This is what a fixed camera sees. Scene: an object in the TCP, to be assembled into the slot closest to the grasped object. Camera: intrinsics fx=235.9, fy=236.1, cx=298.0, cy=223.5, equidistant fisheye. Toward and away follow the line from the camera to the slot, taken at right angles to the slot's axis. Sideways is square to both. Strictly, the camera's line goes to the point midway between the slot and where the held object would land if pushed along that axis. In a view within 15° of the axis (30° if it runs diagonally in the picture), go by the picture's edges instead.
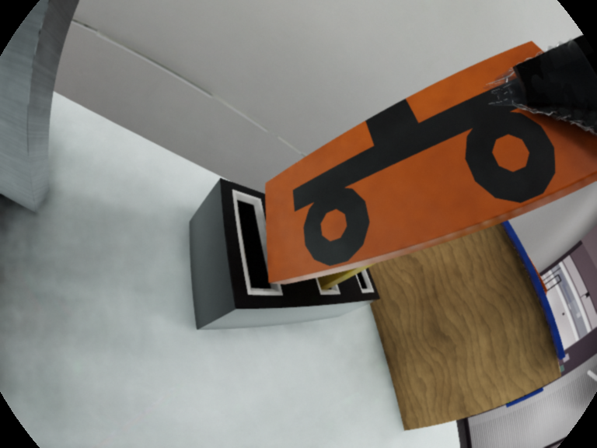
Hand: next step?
Swing the object's tail end 11° toward the top of the picture and 9° to the far side, pivoting on its leading end. Move the object 2 mm toward the top of the picture and 1 mm to the far side. Then slide it straight in.
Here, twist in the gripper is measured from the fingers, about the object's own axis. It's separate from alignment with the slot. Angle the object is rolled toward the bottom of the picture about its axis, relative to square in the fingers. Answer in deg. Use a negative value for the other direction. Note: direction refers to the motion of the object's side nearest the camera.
-1
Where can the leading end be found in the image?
[273, 231]
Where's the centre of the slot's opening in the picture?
[254, 238]
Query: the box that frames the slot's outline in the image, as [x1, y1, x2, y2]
[236, 193, 277, 290]
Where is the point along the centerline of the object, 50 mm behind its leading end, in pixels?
[427, 162]
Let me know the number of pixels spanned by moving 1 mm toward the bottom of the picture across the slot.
2.9
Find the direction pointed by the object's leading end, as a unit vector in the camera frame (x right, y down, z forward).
[-0.72, 0.31, 0.62]
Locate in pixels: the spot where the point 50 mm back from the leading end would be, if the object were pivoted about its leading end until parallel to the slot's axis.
[404, 124]
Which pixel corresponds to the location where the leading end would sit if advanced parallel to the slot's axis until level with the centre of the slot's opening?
[256, 245]
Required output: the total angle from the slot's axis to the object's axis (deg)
14°
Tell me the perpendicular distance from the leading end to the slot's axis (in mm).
3 mm
